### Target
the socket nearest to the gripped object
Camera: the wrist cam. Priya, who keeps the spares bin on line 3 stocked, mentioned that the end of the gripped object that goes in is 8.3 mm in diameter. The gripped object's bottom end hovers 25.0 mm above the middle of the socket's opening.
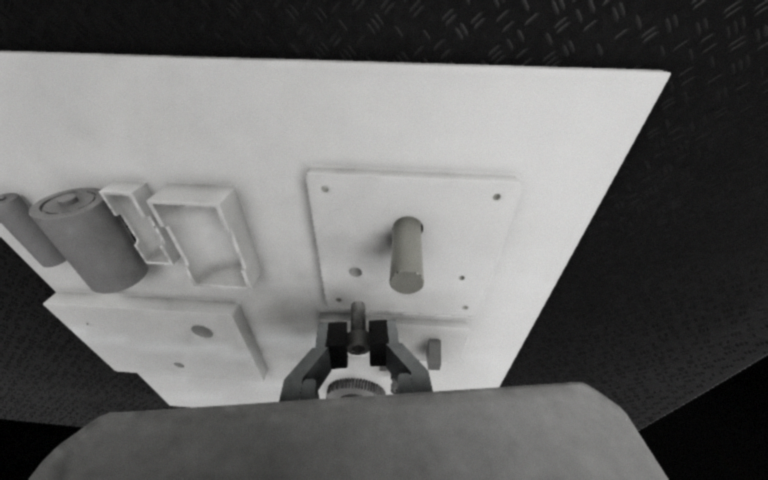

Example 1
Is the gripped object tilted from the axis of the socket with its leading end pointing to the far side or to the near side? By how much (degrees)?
1° to the near side

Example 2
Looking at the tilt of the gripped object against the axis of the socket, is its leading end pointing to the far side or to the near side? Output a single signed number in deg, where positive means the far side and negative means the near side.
-1

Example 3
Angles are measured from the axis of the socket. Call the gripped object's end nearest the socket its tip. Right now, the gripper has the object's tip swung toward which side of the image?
Left

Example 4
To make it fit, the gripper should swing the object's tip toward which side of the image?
Right

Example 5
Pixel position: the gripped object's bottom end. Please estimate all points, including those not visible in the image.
(358, 305)

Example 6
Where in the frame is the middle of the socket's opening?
(355, 272)

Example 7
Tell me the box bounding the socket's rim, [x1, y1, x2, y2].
[348, 267, 361, 276]

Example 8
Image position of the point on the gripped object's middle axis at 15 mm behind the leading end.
(358, 327)

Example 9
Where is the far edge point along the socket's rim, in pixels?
(354, 276)

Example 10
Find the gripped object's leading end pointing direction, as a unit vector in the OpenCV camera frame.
[-0.07, -0.66, 0.75]

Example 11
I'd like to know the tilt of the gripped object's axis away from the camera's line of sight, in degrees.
53

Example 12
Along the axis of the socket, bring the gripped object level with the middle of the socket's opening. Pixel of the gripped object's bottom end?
(363, 275)
